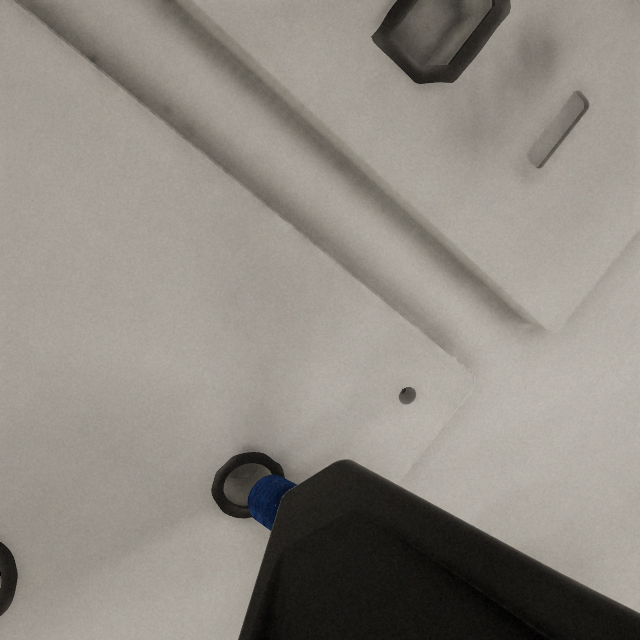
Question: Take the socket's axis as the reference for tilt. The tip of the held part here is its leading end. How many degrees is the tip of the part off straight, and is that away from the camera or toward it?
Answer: 13°, away from the camera
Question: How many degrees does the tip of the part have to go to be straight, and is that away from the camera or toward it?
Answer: 13°, toward the camera
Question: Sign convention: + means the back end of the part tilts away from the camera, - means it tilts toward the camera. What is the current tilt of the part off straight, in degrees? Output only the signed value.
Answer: -13
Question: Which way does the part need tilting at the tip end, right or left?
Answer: Right
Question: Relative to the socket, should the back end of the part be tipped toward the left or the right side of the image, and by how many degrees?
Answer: Toward the left side, 18 degrees
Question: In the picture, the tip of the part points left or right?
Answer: left
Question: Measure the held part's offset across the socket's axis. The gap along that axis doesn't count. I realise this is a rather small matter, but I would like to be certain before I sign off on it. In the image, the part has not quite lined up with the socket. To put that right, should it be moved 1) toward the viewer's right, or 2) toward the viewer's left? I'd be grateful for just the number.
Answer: 2
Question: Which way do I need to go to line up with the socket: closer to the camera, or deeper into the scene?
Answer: Closer to the camera.
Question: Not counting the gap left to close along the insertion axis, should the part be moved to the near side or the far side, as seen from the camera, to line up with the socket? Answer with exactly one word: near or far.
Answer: near
